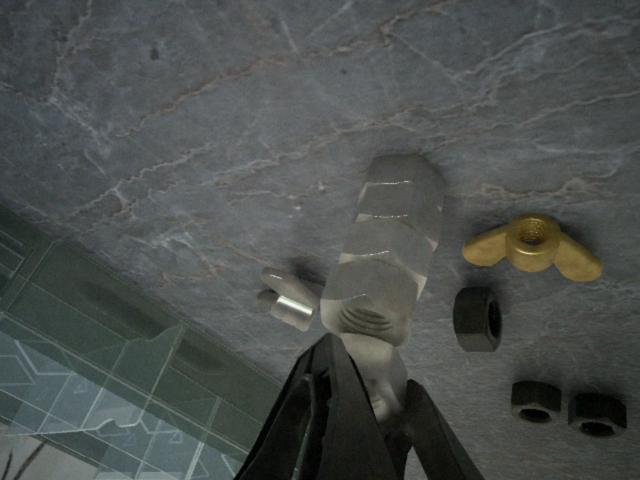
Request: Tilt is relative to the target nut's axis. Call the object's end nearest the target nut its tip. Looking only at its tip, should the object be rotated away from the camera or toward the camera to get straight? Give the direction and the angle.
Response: Toward the camera, 7.9°

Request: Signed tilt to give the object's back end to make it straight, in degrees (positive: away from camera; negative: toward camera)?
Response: +7.9°

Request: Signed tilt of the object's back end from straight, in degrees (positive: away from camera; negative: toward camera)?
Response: -7.9°

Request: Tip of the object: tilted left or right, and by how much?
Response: Left by 4.0°

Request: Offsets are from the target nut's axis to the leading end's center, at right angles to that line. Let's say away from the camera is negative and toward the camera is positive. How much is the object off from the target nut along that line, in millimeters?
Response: -11.5 mm
